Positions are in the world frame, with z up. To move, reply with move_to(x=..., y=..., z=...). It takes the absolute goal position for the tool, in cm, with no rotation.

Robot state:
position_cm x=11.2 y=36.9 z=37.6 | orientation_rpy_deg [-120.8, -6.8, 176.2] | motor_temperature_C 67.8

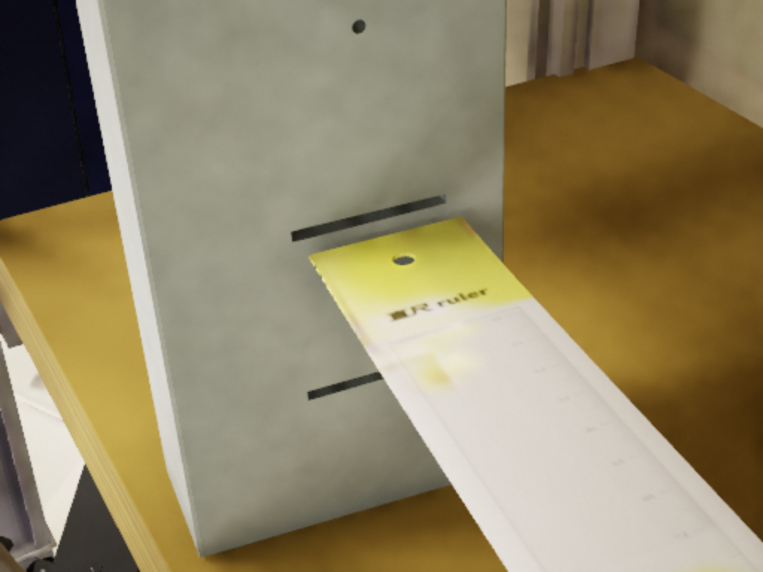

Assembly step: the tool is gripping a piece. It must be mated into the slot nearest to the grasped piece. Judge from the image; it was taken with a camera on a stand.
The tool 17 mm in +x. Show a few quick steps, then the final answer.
Now at x=11.2 y=36.9 z=37.6
Move by x=1.7 y=0.0 z=0.0
x: 11.2 + 1.7 = 12.9
y: 36.9 + 0.0 = 36.9
z: 37.6 + 0.0 = 37.6
So: move_to(x=12.9, y=36.9, z=37.6)
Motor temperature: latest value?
67.8 C
